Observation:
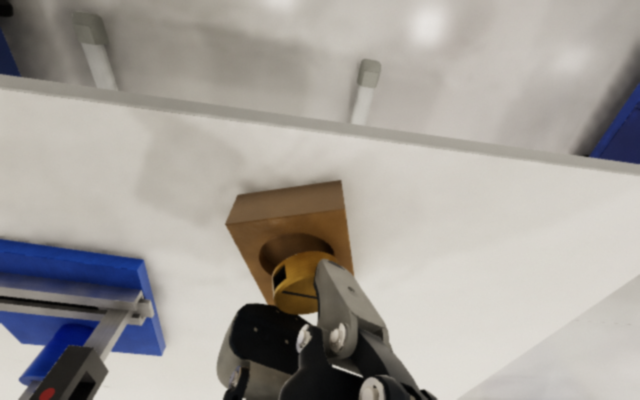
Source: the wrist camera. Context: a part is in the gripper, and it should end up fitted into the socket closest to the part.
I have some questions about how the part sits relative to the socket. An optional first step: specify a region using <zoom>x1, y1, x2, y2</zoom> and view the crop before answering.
<zoom>190, 170, 370, 350</zoom>
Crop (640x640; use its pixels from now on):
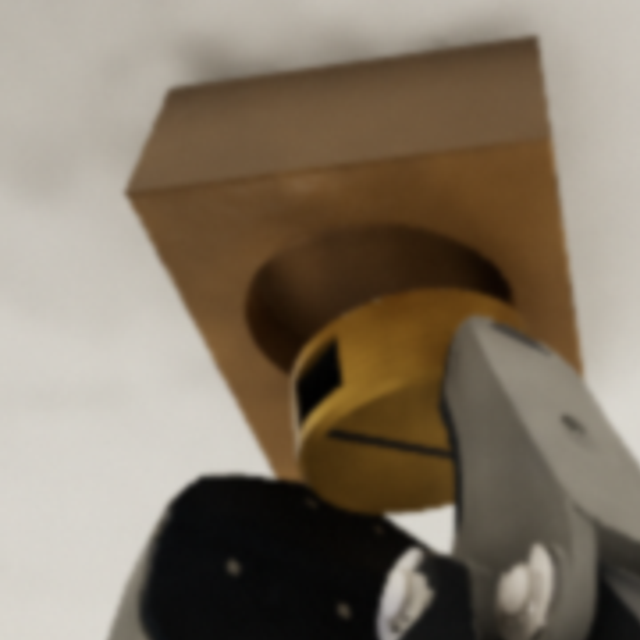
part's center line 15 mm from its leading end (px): (429, 445)
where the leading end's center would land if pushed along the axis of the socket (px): (414, 331)
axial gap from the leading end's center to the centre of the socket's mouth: 6.4 mm
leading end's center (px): (413, 362)
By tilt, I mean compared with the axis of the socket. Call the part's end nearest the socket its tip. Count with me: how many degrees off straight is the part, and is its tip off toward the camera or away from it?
2 degrees, toward the camera.
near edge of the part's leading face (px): (420, 284)
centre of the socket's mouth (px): (381, 320)
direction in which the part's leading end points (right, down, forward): [-0.21, -0.63, 0.75]
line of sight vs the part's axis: 56 deg
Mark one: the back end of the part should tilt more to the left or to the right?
left
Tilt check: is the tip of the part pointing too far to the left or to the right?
left
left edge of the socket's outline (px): (244, 313)
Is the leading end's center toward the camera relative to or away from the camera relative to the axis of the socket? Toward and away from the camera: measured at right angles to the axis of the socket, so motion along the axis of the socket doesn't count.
away
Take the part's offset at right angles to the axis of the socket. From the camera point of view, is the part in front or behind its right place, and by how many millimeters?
Behind, 2.5 mm
